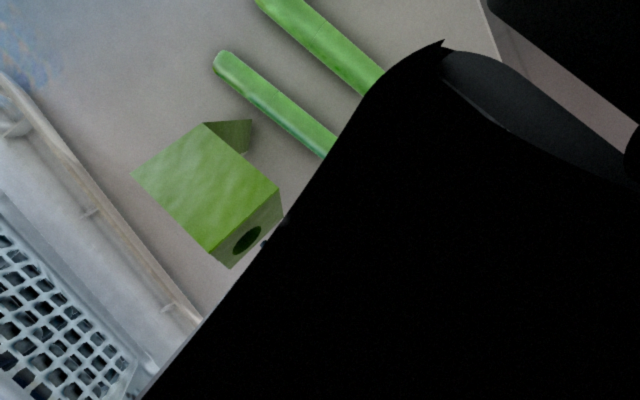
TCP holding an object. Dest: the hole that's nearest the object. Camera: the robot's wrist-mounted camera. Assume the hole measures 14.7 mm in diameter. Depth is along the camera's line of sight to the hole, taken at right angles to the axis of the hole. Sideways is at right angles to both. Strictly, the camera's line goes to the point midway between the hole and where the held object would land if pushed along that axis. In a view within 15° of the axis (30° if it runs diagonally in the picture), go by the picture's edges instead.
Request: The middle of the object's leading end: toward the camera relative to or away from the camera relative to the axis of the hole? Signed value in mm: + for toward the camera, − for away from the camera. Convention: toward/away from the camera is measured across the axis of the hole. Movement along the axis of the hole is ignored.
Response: -7.5
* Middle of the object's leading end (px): (262, 242)
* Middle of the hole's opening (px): (247, 240)
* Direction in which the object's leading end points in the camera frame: [-0.76, -0.61, 0.23]
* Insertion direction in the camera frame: [-0.75, -0.62, 0.23]
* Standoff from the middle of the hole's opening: 3.0 mm
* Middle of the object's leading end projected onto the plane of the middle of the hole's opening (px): (257, 238)
